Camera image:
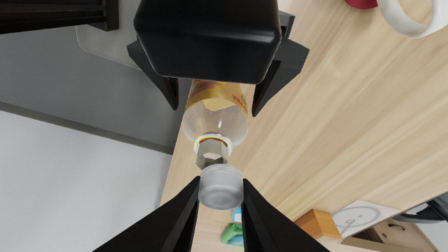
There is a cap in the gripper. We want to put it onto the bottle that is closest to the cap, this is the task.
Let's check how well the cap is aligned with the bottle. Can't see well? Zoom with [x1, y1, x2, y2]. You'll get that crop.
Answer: [170, 130, 270, 230]
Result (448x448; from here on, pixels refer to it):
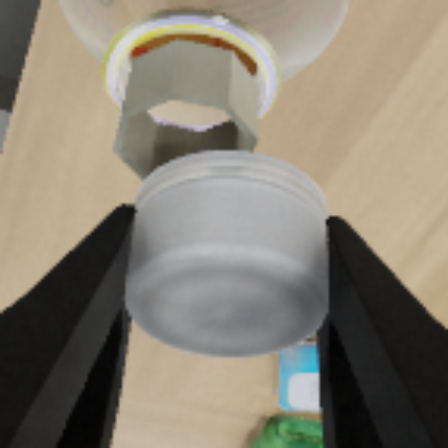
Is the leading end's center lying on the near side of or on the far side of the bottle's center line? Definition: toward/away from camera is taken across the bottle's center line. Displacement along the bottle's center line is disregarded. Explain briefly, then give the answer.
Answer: Leading end at (230, 212), bottle at (184, 145)
Gap along the axis ≈ 9.2 mm
Pushed straight on, it lands at (232, 165)
Its miss has a component of 16.7 px to the far side
Scale that way ≈ 4.02 px/mm
Offset = 16.7 / 4.02 = 4.2 mm
=> far side
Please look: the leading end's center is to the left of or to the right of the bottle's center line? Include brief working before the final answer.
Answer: Leading end at (230, 212), bottle at (184, 145)
Gap along the axis ≈ 9.2 mm
Pushed straight on, it lands at (232, 165)
Its miss has a component of 49.3 px right
Scale that way ≈ 6.11 px/mm
Offset = 49.3 / 6.11 = 8.1 mm
=> right
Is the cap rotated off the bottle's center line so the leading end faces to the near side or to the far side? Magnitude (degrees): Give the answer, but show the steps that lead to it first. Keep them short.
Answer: Leading end at (230, 212)
10 mm back along its center line: (228, 272)
If it were straight, that would be at (228, 272)
The difference has a component of 0.6 px to the far side
At about 3.91 px/mm, that's 0.6 / 3.91 = 0.2 mm
Its back end leans asin(0.2 / 10) = 1° that way, so its leading end points to the near side
=> near side, 1°
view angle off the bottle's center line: 50°
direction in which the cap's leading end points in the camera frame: [0.03, -0.60, 0.80]
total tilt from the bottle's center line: 1°
